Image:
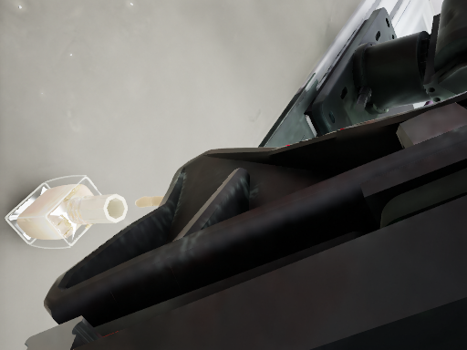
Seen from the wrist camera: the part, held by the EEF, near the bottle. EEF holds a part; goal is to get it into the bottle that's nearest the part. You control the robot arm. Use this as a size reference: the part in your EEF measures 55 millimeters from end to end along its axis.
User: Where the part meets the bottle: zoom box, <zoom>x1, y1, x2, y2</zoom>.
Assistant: <zoom>40, 150, 160, 270</zoom>
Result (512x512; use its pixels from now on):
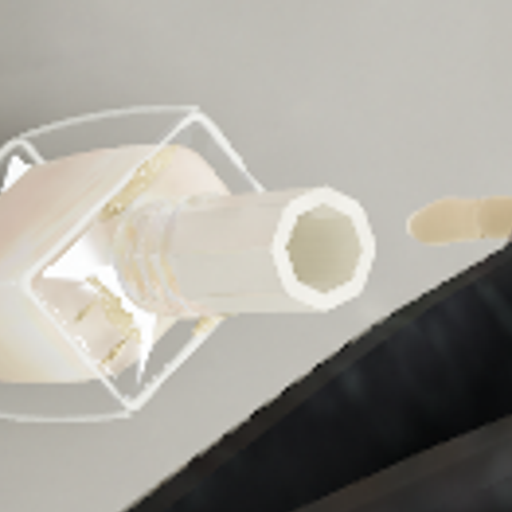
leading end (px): (417, 223)
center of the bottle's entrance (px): (324, 248)
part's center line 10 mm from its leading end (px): (491, 217)
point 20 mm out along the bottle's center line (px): (464, 240)
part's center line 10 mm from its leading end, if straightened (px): (494, 218)
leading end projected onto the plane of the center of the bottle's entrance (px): (291, 231)
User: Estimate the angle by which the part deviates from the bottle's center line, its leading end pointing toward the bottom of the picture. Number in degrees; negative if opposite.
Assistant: 0
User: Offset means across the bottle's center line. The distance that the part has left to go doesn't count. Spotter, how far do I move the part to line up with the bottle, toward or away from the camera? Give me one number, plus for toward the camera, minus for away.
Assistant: -3 mm
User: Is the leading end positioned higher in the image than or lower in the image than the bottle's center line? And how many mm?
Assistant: higher, 2 mm
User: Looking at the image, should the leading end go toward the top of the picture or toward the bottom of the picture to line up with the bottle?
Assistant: down
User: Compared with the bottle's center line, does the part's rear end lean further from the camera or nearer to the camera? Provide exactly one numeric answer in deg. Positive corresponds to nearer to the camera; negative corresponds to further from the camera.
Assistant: +2
